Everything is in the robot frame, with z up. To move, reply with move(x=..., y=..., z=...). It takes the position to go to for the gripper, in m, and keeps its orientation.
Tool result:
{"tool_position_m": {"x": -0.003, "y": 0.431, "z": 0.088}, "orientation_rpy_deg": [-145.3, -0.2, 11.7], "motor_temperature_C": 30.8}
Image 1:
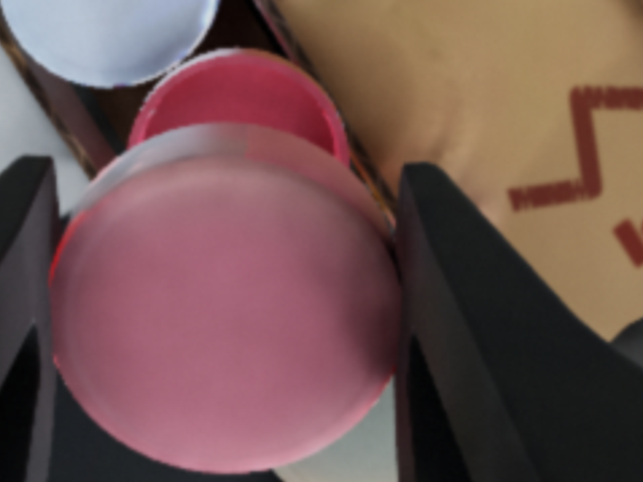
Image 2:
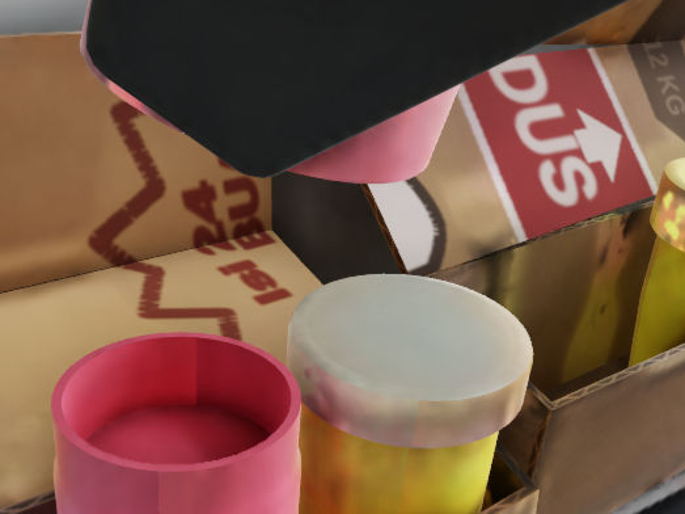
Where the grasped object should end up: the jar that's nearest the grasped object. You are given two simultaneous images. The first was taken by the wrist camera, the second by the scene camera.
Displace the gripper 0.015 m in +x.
move(x=0.012, y=0.431, z=0.088)

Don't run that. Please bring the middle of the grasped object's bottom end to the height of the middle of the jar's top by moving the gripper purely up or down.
move(x=-0.003, y=0.431, z=0.057)

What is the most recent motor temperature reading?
30.8 C
